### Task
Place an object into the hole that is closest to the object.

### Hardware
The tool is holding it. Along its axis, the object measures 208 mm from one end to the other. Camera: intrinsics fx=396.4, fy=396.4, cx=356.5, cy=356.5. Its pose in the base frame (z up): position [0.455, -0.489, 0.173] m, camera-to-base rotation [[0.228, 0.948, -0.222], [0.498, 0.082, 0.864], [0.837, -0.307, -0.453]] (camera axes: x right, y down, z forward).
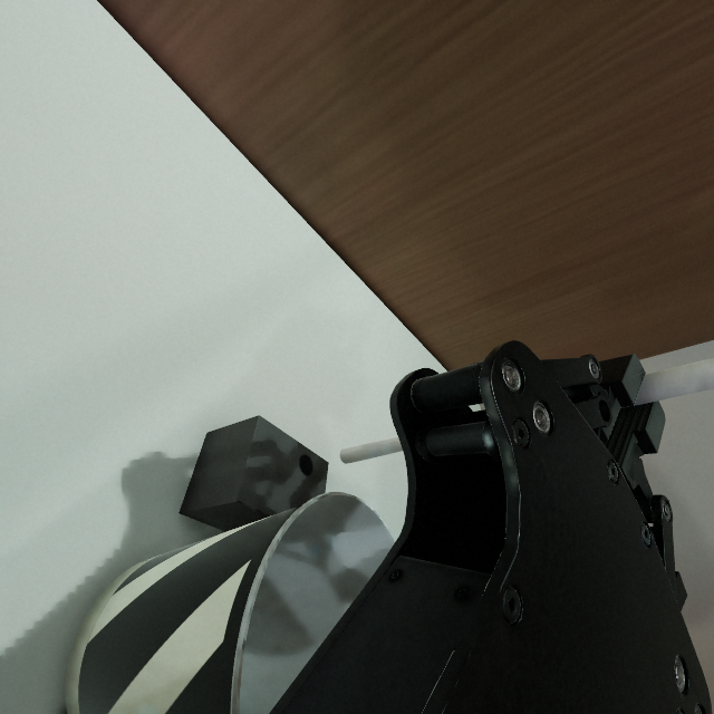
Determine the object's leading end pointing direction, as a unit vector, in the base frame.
[-0.01, 0.25, -0.97]
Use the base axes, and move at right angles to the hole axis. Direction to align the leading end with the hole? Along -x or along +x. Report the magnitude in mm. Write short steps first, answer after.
Move down in the image ≈ -0.2 mm, along [1.00, -0.01, 0.00]
Move farther from the camera ≈ -5.4 mm, along [0.01, 1.00, 0.00]
x: -0.2 × 1.0 + -5.4 × 0.01 = -0.3 mm
So: -x, 0.3 mm
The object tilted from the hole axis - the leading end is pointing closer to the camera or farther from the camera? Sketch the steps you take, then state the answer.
If it were straight, the object would be seen about 57° from end-on
It's seen about 43° from end-on
Its rear end leans 57 - 43 = 14° closer to the camera, so its leading end points farther from the camera
So: Farther
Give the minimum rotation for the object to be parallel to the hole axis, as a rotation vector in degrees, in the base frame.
[-15, 0, 0]
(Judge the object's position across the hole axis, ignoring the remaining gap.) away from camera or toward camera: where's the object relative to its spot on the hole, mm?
away from camera, 5.4 mm
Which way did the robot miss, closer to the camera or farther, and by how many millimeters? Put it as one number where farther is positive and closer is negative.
+5.4 mm
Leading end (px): (345,456)
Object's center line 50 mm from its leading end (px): (422,439)
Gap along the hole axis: 21.4 mm
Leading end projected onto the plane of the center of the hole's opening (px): (312,464)
